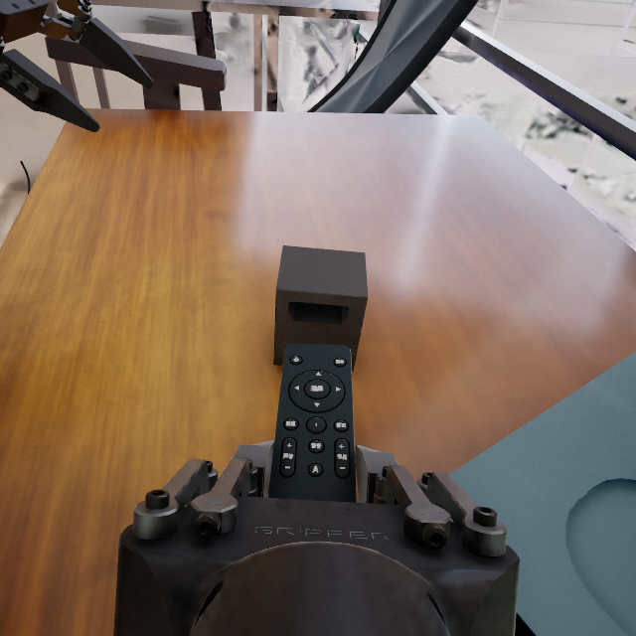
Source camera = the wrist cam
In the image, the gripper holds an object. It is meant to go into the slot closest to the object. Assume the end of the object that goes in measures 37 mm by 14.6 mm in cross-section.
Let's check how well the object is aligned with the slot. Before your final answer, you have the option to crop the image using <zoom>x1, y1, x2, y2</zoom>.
<zoom>130, 220, 440, 530</zoom>
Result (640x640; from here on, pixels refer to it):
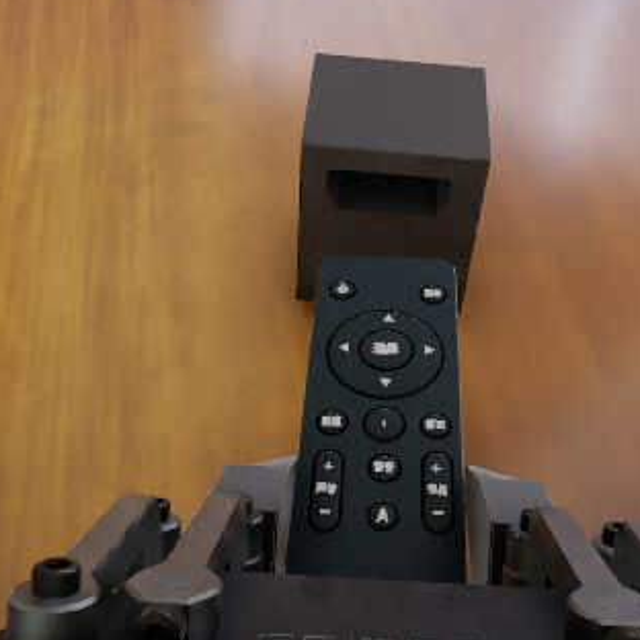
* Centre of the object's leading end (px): [387, 275]
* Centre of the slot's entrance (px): [388, 193]
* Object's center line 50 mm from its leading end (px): [381, 420]
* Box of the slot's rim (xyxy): [325, 170, 454, 216]
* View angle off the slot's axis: 41.3°
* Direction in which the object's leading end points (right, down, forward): [0.03, -0.64, 0.77]
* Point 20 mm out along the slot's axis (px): [386, 239]
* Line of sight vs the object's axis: 43.7°
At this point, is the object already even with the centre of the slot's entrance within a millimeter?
No
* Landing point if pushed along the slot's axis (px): [391, 194]
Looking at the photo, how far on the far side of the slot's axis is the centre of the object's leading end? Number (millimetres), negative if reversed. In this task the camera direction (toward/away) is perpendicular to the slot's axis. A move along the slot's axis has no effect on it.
+0.2
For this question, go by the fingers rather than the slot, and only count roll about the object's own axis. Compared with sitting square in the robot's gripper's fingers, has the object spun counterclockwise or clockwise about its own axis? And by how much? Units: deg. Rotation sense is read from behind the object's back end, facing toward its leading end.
Counterclockwise, 1.9°
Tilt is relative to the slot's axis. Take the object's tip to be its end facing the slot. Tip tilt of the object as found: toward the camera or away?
As found, the tip is tilted 2.3° away from the camera.
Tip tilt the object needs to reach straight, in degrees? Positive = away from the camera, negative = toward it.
-2.3°
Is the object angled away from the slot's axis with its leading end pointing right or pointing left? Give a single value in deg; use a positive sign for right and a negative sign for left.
-0.3
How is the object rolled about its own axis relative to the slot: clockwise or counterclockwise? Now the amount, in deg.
Counterclockwise, 3.2°
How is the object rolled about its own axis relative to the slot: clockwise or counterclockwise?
Counterclockwise
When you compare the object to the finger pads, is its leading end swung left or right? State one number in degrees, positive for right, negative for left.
0.0
